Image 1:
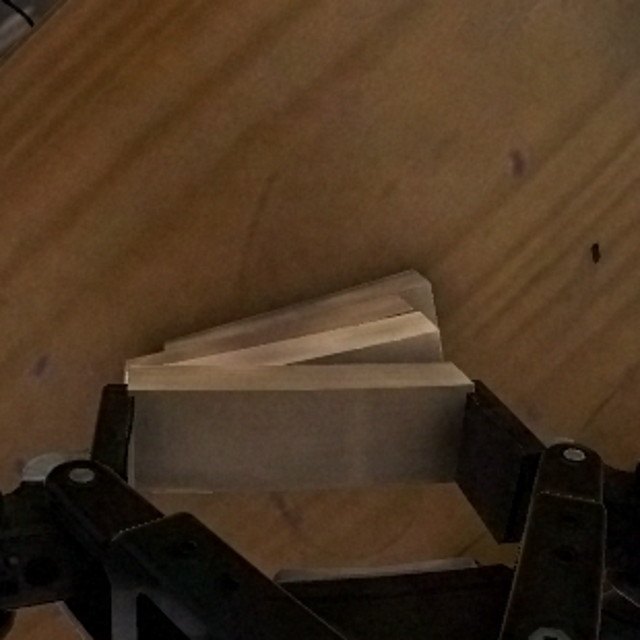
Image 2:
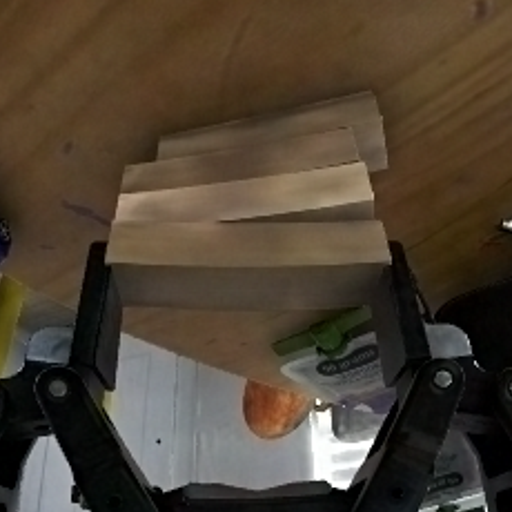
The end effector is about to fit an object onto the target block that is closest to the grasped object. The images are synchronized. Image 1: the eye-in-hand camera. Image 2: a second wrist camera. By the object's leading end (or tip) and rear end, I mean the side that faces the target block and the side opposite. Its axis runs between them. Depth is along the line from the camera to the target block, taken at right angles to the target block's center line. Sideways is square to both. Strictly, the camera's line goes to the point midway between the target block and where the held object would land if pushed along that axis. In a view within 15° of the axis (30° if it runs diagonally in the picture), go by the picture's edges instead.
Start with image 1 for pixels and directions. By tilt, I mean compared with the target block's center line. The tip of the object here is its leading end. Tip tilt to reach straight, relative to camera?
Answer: 1.6° toward the camera.
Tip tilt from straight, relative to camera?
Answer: 1.6° away from the camera.
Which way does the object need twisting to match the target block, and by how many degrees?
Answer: Counterclockwise, 12.2°
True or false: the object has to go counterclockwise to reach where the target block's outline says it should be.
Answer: True.
